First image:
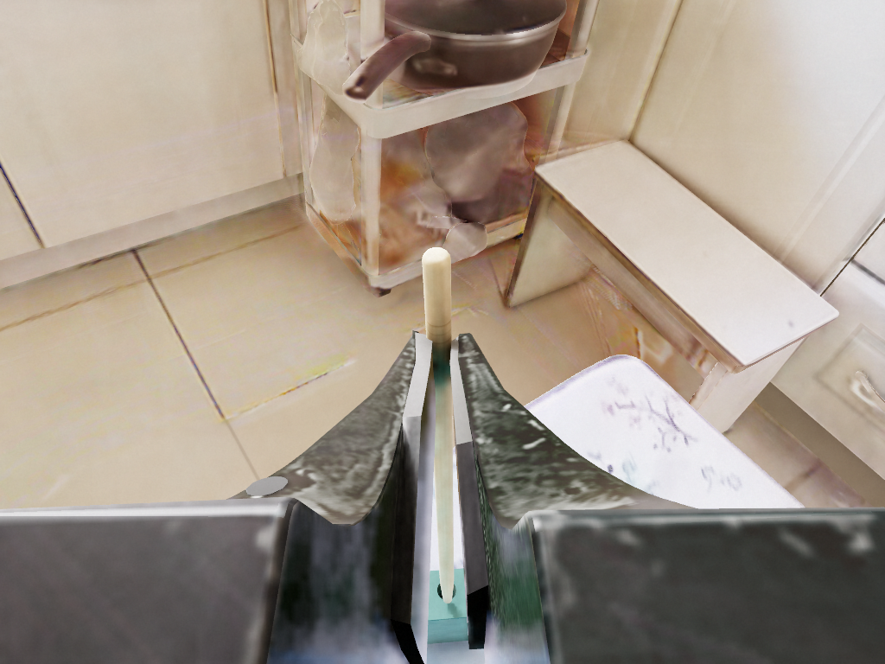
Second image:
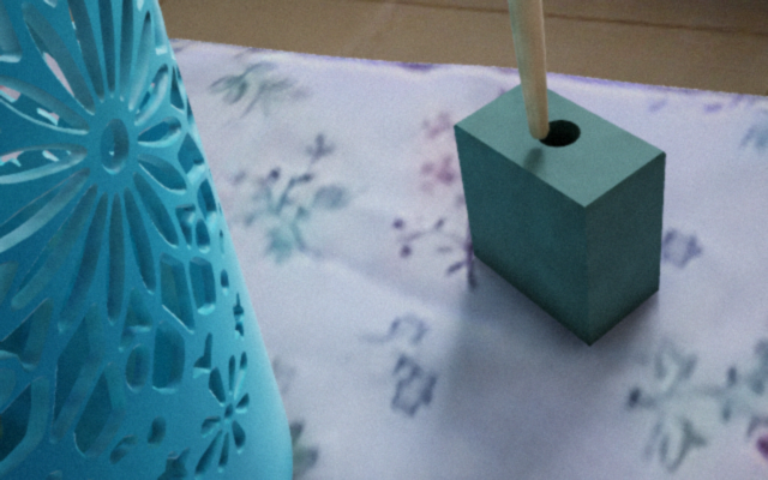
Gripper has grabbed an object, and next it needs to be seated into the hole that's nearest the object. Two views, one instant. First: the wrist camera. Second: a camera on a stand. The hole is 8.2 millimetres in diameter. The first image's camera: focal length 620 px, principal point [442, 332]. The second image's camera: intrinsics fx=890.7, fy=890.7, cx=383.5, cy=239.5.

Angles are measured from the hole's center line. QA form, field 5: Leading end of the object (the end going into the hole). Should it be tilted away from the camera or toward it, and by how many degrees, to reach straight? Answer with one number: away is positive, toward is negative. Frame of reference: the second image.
6.4°

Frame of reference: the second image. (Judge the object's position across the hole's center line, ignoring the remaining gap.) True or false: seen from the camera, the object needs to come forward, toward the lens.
False

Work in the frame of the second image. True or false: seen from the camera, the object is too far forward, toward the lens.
True

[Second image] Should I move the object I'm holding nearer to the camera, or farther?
I should move it farther.

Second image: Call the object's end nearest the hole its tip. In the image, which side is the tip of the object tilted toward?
Right

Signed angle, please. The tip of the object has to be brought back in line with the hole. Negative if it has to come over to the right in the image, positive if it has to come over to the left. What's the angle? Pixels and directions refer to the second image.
1.7°

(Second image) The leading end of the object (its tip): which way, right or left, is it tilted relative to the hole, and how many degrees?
Right, 1.7°

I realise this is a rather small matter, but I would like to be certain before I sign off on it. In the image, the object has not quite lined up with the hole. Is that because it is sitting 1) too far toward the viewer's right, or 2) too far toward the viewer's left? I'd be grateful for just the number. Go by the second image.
2

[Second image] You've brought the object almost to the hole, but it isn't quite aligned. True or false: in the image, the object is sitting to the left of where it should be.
True
